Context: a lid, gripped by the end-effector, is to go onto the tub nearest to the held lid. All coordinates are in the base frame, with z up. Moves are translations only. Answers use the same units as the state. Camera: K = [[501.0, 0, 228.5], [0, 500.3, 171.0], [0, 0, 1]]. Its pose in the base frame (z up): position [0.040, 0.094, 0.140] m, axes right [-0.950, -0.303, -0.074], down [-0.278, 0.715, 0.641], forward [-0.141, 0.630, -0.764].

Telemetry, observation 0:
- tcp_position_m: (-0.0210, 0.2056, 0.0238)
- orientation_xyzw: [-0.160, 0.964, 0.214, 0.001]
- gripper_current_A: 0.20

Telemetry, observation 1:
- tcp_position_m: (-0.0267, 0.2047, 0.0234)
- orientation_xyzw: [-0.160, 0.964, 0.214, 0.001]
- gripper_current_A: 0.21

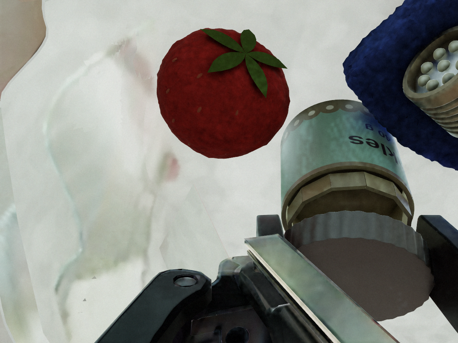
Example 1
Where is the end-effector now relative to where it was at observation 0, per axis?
(-0.0057, -0.0009, -0.0004)
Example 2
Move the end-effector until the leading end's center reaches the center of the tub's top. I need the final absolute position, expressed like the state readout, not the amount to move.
(-0.0283, 0.2060, 0.0098)
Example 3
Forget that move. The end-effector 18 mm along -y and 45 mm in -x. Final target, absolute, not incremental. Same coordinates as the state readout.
(-0.0717, 0.1867, 0.0234)
